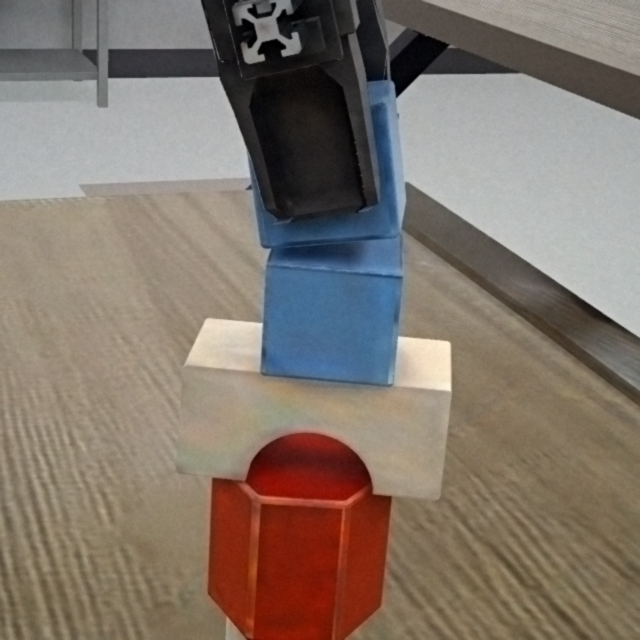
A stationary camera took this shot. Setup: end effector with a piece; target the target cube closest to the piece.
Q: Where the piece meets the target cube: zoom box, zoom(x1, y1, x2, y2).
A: zoom(230, 140, 460, 370)
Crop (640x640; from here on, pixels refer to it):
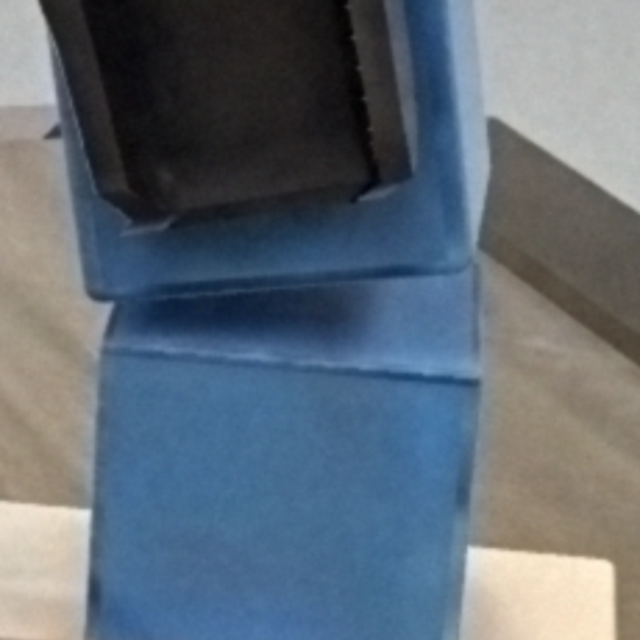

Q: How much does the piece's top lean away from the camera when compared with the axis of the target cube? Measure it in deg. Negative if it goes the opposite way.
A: 1

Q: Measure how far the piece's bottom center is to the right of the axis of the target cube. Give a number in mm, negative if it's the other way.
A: -0.8

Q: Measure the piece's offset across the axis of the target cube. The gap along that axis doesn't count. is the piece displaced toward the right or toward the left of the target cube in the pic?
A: toward the left

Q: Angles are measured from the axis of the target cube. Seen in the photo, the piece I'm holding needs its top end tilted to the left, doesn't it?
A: No

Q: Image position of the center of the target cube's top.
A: (300, 298)

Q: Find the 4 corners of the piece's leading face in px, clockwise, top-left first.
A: (133, 204), (495, 173), (474, 277), (78, 309)

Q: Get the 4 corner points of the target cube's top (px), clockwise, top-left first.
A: (134, 228), (489, 258), (484, 376), (94, 343)

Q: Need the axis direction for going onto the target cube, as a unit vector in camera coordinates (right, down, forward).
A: [-0.06, 0.93, 0.37]

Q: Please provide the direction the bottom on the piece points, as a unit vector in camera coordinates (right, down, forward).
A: [0.12, 0.93, 0.34]

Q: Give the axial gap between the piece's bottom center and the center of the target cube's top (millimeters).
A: 4.8

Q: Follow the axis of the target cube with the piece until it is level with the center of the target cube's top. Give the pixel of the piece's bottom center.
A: (290, 295)
